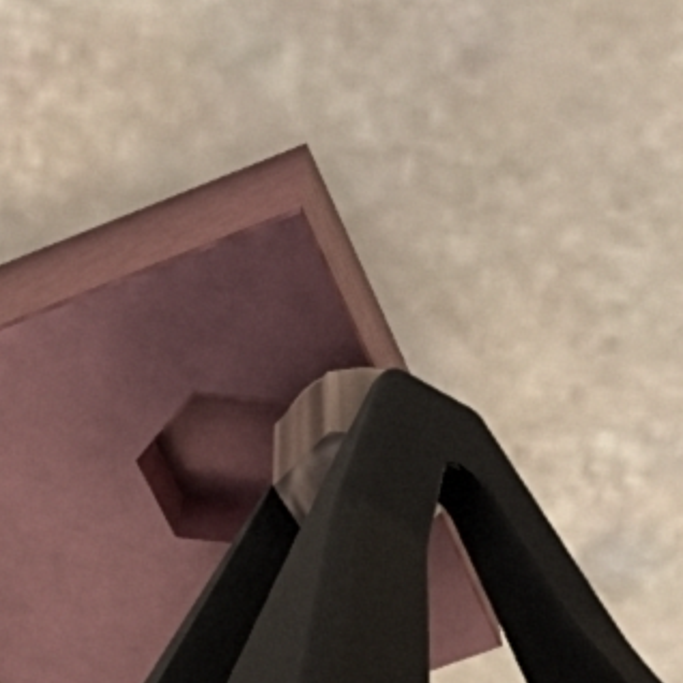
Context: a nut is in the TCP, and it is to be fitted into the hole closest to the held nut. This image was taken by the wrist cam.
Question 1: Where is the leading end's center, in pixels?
(361, 421)
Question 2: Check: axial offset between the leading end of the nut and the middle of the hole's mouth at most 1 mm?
no
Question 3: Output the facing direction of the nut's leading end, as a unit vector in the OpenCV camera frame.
[-0.03, -0.50, 0.87]
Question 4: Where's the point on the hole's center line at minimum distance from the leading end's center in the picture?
(224, 527)
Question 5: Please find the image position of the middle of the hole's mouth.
(232, 470)
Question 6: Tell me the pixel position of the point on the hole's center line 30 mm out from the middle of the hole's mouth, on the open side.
(211, 620)
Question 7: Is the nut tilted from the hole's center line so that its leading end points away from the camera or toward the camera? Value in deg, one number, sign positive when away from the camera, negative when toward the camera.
-15
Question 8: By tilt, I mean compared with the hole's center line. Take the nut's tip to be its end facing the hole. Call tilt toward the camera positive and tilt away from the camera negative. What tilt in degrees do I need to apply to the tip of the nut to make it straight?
-15°
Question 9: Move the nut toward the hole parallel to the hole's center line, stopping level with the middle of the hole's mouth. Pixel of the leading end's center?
(360, 370)
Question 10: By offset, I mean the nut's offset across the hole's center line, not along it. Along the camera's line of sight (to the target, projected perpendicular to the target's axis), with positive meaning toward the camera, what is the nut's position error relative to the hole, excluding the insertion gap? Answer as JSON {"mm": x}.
{"mm": 17}
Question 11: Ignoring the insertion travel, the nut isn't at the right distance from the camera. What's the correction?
Move it farther from the camera.
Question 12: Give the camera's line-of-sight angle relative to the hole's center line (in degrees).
34°
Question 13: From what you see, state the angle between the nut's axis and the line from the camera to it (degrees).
47°
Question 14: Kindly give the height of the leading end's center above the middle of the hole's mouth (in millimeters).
13 mm
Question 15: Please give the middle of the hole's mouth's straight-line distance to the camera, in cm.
18.5 cm
